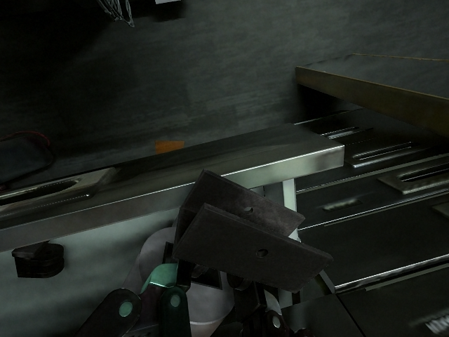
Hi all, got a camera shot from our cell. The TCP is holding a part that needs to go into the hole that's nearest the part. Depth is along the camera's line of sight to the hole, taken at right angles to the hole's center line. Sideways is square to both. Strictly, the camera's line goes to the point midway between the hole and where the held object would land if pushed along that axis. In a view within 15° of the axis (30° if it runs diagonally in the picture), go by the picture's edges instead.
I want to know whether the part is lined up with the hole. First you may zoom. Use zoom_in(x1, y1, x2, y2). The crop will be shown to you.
zoom_in(90, 97, 330, 337)
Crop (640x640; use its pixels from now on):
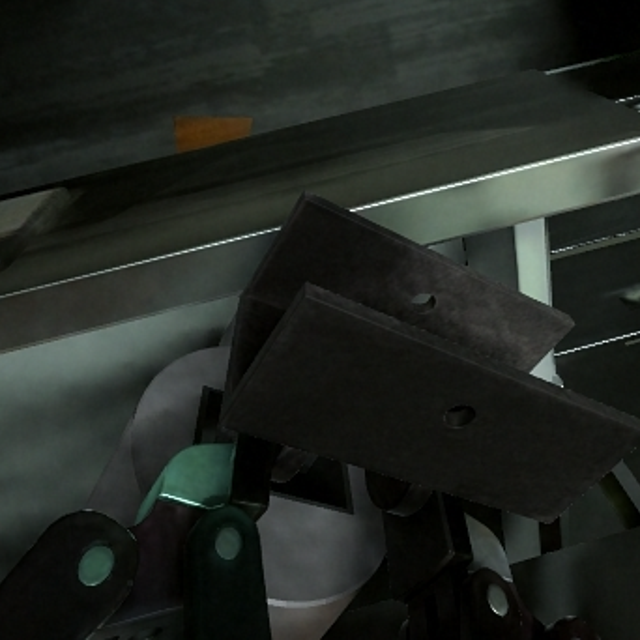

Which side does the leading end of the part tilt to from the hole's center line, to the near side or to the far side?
Far side

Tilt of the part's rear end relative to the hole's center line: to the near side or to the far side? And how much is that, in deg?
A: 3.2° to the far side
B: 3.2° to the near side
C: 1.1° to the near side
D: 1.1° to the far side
B

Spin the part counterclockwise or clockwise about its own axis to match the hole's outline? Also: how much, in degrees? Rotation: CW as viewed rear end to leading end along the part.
0.7° counterclockwise

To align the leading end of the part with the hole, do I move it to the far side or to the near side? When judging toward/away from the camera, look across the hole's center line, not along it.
Far side

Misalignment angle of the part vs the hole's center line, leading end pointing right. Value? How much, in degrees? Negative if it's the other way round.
-2.5

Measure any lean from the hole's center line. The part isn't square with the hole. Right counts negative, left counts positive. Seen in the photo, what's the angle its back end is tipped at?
-2.5°

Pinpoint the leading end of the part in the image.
(319, 468)

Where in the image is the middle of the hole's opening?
(275, 447)

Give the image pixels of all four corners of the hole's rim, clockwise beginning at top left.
(209, 390), (336, 428), (347, 509), (196, 472)

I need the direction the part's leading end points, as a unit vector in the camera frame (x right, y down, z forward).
[-0.51, 0.79, 0.34]

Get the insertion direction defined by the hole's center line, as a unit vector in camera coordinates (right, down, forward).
[-0.49, 0.82, 0.28]

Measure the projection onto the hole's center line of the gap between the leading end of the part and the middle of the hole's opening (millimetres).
19.1

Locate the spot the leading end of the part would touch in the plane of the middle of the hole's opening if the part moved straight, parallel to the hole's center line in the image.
(283, 520)
